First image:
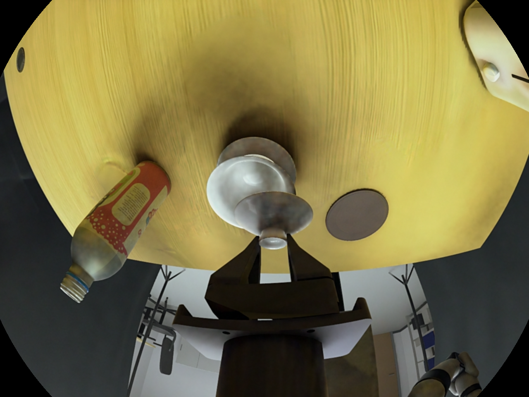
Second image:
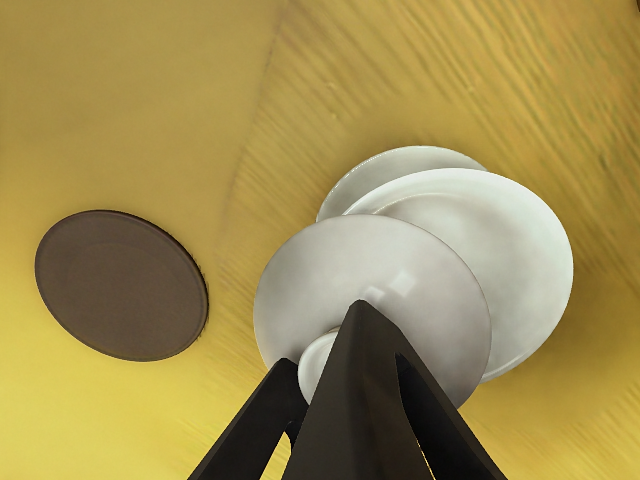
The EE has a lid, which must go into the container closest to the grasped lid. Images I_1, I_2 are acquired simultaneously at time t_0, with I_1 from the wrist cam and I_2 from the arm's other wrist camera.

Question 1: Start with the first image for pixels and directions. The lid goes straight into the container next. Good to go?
Not yet. Tilt the lid's tail end 4° to the left and 14° nearer to the camera, pivoting on its leading end. Shift the lid 24.3 mm to the left and 8.9 mm nearer to the camera. Then slide it straight in.
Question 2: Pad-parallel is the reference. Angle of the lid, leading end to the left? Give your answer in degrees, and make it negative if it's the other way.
-3
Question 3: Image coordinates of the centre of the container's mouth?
(250, 197)
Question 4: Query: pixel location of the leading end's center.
(273, 216)
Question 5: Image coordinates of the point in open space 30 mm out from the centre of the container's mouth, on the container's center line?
(245, 218)
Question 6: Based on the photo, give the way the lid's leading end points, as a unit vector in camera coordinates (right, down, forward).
[0.04, -0.78, 0.62]
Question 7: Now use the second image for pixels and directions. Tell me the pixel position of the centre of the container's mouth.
(435, 297)
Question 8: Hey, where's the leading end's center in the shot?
(362, 328)
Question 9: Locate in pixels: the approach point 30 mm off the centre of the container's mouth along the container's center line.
(467, 360)
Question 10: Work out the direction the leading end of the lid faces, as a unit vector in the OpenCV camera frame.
[0.24, -0.19, 0.95]
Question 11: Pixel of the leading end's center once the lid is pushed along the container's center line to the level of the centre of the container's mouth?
(360, 308)
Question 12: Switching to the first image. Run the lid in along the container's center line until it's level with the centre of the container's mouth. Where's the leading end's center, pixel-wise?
(274, 208)
